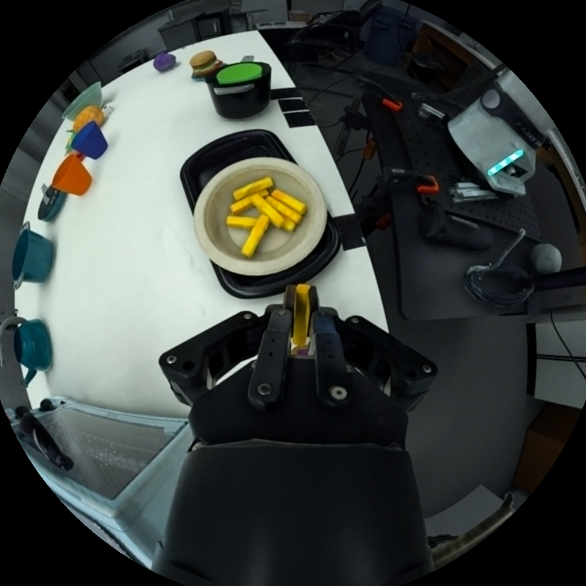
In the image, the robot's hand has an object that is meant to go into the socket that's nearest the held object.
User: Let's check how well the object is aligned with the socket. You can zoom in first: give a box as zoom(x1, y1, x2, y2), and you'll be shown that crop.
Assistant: zoom(260, 290, 360, 390)
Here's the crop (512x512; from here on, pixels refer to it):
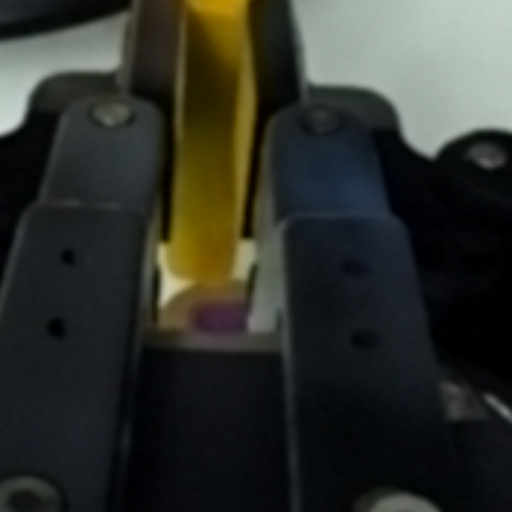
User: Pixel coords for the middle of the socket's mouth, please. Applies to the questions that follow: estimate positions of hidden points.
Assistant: (235, 332)
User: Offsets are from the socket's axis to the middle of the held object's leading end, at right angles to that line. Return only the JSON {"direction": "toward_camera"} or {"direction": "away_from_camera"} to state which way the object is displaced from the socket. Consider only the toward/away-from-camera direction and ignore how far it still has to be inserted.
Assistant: {"direction": "toward_camera"}
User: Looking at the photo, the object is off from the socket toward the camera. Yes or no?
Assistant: Yes
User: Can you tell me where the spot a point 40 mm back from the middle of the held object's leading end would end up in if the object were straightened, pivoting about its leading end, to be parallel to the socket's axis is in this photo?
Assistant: (223, 64)
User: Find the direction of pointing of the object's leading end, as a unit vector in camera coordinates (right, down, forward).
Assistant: [-0.05, 0.88, 0.47]
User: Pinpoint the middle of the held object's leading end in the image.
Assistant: (202, 267)
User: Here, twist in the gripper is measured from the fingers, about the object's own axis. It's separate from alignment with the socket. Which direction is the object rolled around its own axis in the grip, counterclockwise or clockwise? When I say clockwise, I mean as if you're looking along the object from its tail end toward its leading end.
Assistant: clockwise
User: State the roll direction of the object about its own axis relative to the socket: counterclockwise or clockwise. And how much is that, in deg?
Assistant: clockwise, 16°
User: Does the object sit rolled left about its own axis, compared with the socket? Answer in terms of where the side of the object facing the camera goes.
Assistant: yes
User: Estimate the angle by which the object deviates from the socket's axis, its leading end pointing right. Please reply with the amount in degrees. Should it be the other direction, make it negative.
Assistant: 1
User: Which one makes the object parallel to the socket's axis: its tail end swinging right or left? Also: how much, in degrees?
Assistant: right, 1°
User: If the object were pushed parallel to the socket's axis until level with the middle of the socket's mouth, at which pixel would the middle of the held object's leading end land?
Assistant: (193, 346)
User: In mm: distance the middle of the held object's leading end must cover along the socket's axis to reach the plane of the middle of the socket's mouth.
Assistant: 19.2 mm
